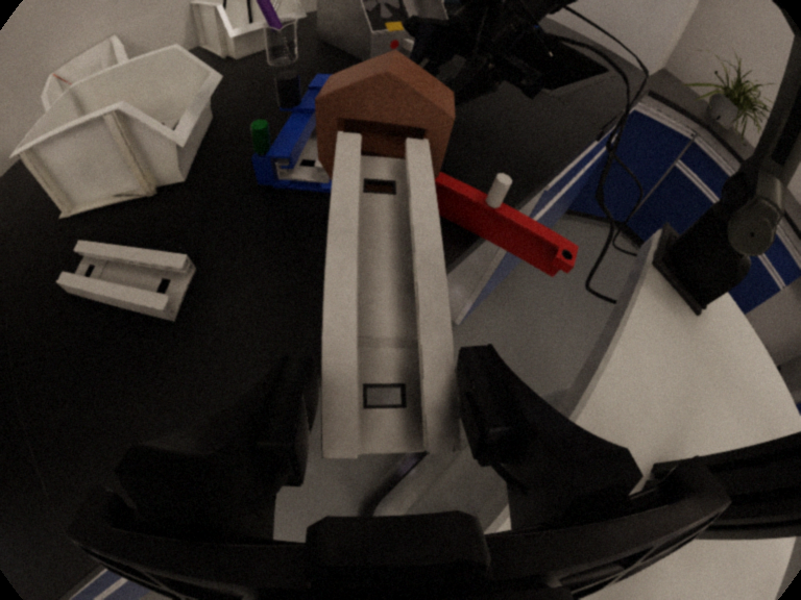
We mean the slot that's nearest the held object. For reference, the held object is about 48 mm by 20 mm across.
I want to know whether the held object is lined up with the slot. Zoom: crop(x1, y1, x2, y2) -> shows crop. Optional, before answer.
crop(120, 0, 620, 500)
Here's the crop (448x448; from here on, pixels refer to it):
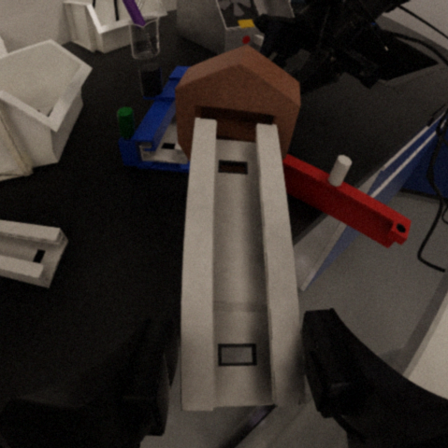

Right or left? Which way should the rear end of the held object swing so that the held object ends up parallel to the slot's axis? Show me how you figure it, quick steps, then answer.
Leading end at (234, 132)
50 mm back along its center line: (235, 197)
If it were straight, that would be at (220, 190)
The difference has a component of 16.0 px right
At about 1.99 px/mm, that's 16.0 / 1.99 = 8.0 mm
Its rear end leans asin(8.0 / 50) = 9° that way, so its leading end points left
So: left

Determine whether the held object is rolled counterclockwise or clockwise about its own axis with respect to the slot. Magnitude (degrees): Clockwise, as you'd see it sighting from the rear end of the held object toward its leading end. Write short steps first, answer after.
Across its leading end, its midline runs from (194, 129) to (272, 136)
Matched to the slot, that would run from (194, 131) to (273, 134)
So it's rolled about 3° clockwise
So: 3 deg clockwise

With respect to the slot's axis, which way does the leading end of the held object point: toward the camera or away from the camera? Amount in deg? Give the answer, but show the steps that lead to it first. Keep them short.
Leading end at (234, 132)
50 mm back along its center line: (235, 197)
If it were straight, that would be at (220, 190)
The difference has a component of 5.1 px away from the camera
At about 1.31 px/mm, that's 5.1 / 1.31 = 3.9 mm
Its rear end leans asin(3.9 / 50) = 4° that way, so its leading end points toward the camera
So: 4 deg toward

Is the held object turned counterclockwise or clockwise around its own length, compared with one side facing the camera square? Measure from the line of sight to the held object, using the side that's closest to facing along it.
clockwise

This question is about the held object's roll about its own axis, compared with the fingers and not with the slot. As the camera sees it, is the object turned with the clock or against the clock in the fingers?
with

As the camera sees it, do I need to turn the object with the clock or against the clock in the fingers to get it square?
against
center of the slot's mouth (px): (233, 123)
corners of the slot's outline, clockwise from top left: (194, 105), (276, 115), (270, 142), (195, 132)
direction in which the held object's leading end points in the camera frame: [-0.04, -0.93, 0.37]
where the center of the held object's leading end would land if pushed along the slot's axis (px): (236, 123)
